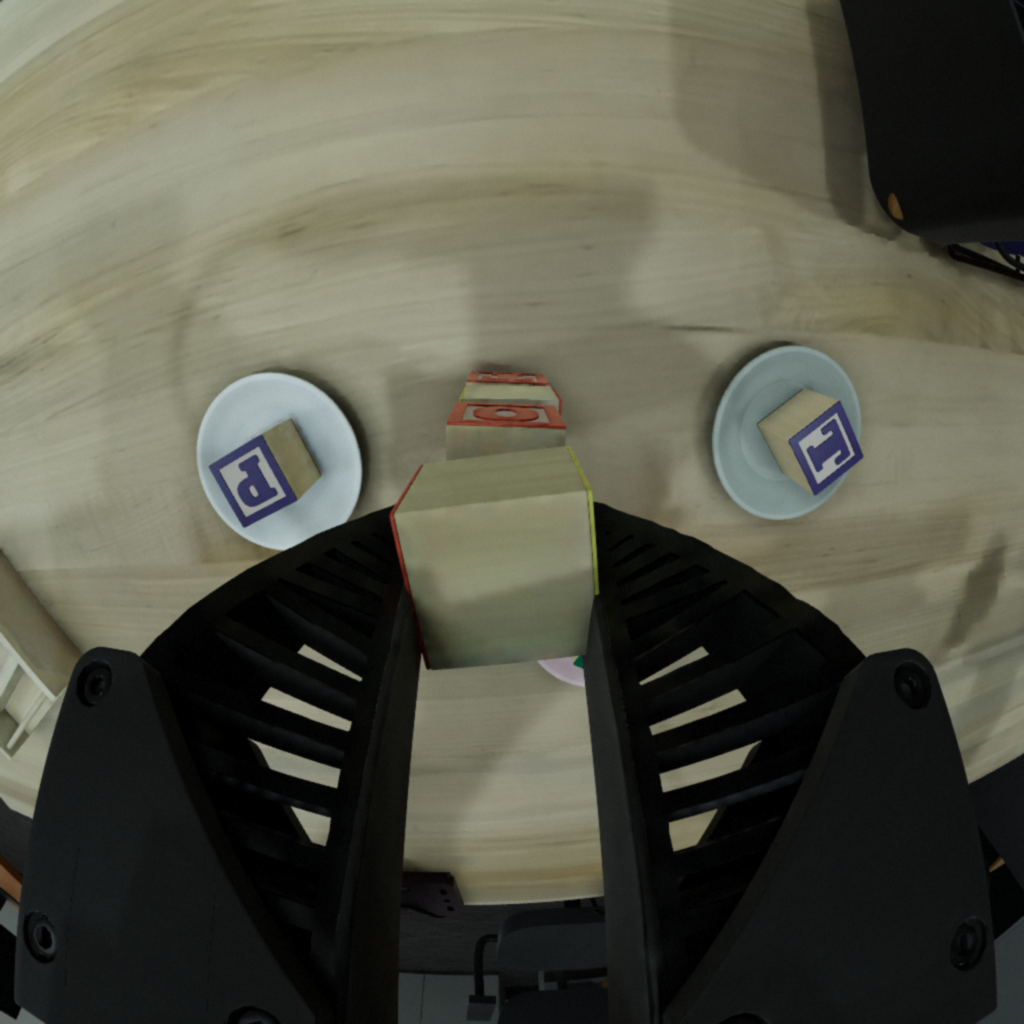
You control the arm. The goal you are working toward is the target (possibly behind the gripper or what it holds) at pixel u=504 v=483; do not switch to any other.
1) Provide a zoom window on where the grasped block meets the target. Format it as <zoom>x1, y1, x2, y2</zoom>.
<zoom>350, 340, 660, 650</zoom>
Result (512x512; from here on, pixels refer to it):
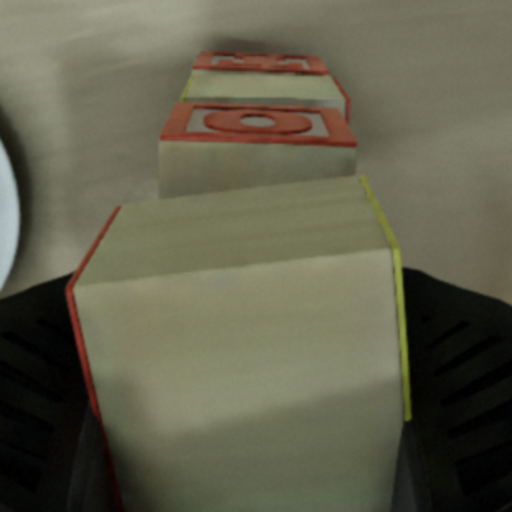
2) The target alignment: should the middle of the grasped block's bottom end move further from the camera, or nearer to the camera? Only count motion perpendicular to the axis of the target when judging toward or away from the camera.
Nearer
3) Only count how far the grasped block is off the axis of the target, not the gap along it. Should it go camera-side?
Yes.
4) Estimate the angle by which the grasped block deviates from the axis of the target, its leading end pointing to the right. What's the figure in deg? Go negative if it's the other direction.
1
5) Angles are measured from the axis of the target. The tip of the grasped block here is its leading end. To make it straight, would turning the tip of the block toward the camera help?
Yes
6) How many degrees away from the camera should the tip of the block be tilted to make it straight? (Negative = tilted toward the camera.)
-2°
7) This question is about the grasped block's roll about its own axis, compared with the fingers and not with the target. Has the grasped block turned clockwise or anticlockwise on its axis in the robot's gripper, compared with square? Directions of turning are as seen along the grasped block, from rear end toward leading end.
Anticlockwise
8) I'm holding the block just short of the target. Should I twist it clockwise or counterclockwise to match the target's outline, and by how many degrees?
Clockwise, 10 degrees.
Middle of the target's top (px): (254, 236)
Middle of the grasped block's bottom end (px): (254, 300)
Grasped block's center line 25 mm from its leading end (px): (251, 393)
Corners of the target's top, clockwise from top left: (157, 134), (359, 141), (343, 331), (157, 325)
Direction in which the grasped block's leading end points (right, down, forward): [0.00, -0.35, 0.94]
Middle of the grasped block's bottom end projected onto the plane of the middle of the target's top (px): (253, 240)
